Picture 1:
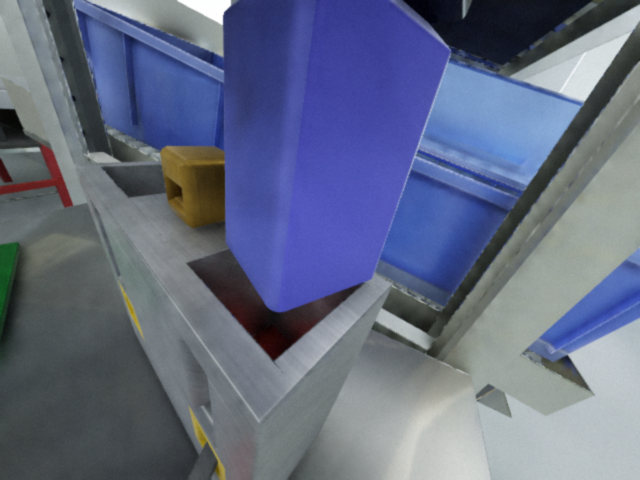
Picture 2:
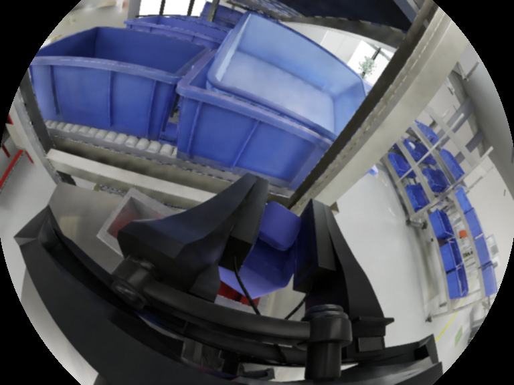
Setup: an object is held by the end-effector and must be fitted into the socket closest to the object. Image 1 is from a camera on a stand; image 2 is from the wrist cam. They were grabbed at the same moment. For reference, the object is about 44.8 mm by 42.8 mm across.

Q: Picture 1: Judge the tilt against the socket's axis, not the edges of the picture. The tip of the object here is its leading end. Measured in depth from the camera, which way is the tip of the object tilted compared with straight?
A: Toward the camera
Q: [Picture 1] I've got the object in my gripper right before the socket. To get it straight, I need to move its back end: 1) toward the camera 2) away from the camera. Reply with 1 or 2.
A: 1
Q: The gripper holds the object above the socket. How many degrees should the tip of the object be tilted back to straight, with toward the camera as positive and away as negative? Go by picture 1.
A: -5°
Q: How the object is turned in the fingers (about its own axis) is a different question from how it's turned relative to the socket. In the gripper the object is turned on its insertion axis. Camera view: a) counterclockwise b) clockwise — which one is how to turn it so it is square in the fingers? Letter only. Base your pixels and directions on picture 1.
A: a
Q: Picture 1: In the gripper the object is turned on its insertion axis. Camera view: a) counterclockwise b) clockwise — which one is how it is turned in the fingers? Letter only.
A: b
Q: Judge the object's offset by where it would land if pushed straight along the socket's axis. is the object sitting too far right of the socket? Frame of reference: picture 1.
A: yes
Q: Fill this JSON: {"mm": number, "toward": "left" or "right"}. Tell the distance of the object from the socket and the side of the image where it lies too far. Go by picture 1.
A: {"mm": 5.6, "toward": "right"}
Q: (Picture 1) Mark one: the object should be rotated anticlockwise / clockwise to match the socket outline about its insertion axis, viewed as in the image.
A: anticlockwise
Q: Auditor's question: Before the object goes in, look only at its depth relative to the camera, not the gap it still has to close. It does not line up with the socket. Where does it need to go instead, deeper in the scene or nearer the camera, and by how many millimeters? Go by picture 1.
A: Nearer the camera, 5.8 mm
